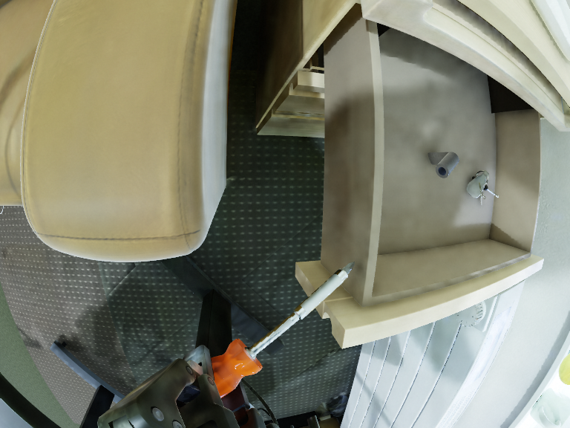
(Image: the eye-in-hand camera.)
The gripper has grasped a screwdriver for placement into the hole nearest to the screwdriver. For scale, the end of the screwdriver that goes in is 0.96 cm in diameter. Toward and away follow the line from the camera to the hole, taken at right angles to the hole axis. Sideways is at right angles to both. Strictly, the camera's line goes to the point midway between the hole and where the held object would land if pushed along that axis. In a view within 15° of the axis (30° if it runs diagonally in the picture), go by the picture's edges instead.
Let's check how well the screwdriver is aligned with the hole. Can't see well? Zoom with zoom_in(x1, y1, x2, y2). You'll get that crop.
zoom_in(300, 140, 460, 300)
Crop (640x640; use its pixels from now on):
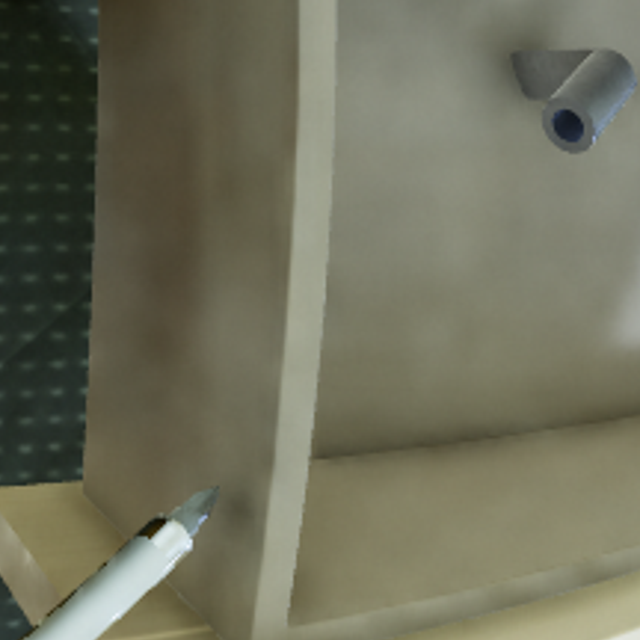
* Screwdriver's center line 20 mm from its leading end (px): (148, 556)
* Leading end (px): (219, 488)

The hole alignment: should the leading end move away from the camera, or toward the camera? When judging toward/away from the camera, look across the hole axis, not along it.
Toward

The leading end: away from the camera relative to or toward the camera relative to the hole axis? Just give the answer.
Away
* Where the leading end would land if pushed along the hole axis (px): (564, 129)
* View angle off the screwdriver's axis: 67°
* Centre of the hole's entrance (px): (567, 125)
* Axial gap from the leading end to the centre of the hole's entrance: 149.5 mm

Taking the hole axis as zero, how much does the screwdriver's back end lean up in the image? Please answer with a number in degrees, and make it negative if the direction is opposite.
-1

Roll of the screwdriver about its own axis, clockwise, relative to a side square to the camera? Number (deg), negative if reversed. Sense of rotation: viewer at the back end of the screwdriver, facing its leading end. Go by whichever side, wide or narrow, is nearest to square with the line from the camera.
-16
